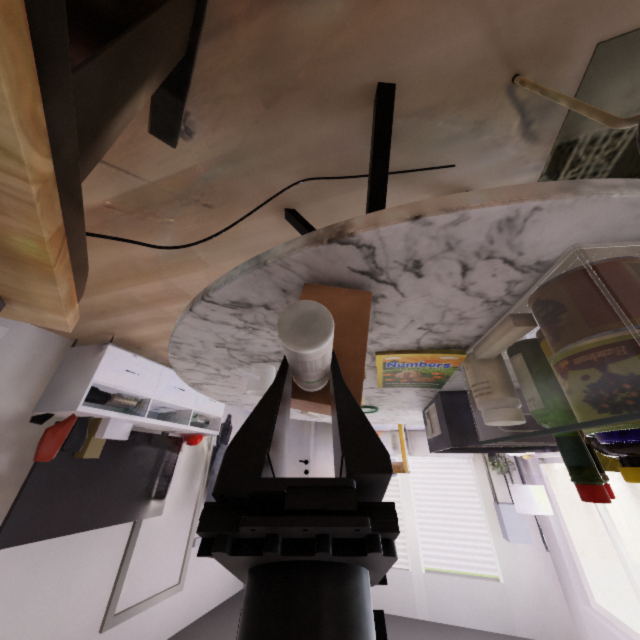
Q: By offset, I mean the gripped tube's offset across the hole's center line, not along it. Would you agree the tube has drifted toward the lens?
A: Yes

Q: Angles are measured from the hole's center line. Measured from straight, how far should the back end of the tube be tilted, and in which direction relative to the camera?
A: 1.6°, away from the camera

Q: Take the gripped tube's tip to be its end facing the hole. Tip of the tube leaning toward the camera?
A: No
